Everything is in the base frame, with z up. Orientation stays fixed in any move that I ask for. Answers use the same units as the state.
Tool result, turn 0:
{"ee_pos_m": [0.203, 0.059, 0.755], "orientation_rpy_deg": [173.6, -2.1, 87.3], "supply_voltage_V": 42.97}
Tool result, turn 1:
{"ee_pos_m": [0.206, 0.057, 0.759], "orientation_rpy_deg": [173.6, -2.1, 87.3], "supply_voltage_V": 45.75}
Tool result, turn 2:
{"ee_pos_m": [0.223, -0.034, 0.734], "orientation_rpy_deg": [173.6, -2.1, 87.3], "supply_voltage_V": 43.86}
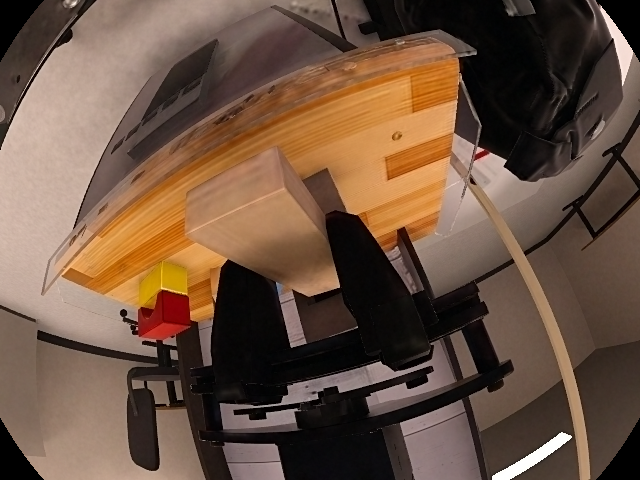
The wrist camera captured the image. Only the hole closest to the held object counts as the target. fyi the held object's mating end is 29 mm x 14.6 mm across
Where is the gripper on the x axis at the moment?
0.223 m
